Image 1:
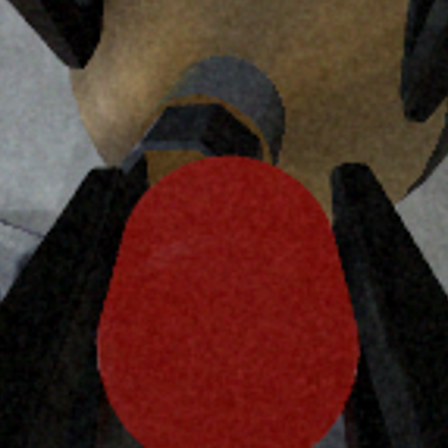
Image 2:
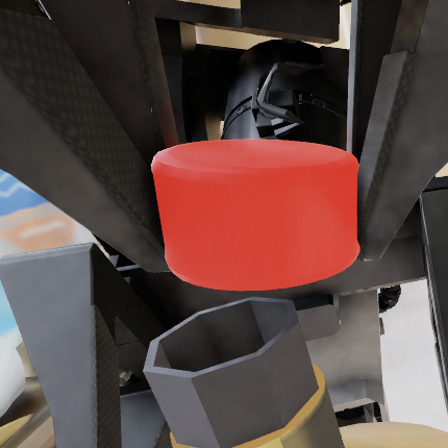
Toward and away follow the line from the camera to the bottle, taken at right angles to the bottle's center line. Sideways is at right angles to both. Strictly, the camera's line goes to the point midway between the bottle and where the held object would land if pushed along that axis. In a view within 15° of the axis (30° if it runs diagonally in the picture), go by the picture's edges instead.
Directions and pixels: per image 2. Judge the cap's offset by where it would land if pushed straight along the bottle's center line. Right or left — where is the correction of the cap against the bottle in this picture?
Left

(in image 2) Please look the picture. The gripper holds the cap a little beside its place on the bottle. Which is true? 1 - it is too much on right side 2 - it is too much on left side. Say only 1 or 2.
1

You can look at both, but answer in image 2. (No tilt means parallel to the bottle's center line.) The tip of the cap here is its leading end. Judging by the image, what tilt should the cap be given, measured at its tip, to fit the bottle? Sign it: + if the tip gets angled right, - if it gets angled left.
10°

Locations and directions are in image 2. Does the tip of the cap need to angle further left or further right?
Further right
